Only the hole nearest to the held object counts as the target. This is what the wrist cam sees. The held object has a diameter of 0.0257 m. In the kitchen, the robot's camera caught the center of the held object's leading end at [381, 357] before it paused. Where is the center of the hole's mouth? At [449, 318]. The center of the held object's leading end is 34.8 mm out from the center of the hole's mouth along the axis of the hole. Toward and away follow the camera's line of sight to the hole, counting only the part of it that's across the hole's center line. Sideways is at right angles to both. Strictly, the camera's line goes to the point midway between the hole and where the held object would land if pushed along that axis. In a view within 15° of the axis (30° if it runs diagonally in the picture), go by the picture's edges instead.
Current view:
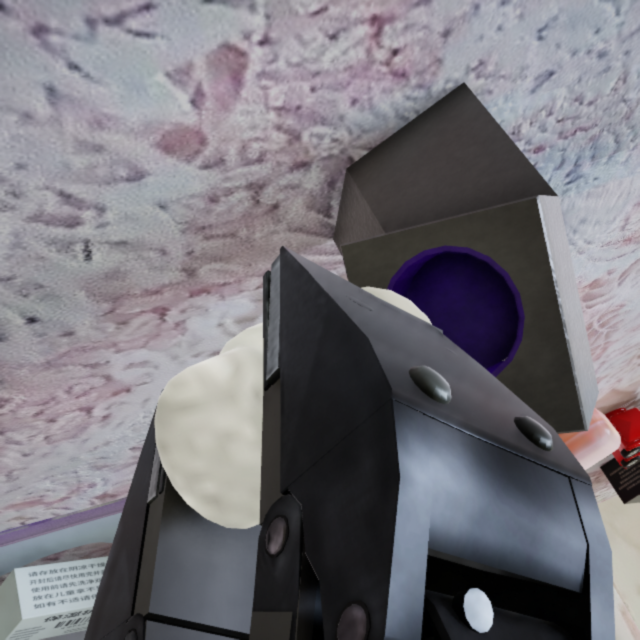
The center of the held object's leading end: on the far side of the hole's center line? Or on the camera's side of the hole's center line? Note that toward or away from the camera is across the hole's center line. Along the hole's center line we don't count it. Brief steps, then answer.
Leading end at [381, 357], hole at [449, 318]
Gap along the axis ≈ 34.8 mm
Pushed straight in, it lands at [436, 326]
Its miss has a component of 15.8 px away from the camera
Scale that way ≈ 4.41 px/mm
Offset = 15.8 / 4.41 = 3.6 mm
Answer: Far side
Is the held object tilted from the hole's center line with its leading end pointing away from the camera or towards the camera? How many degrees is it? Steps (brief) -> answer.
If it were straight, the held object would be seen about 23° from end-on
It's seen about 34° from end-on
Its rear end leans 34 - 23 = 11° away from the camera, so its leading end points towards the camera
Answer: Towards, 11°
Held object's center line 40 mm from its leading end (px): [229, 441]
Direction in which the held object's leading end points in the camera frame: [0.56, -0.23, 0.79]
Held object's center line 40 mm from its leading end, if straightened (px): [270, 420]
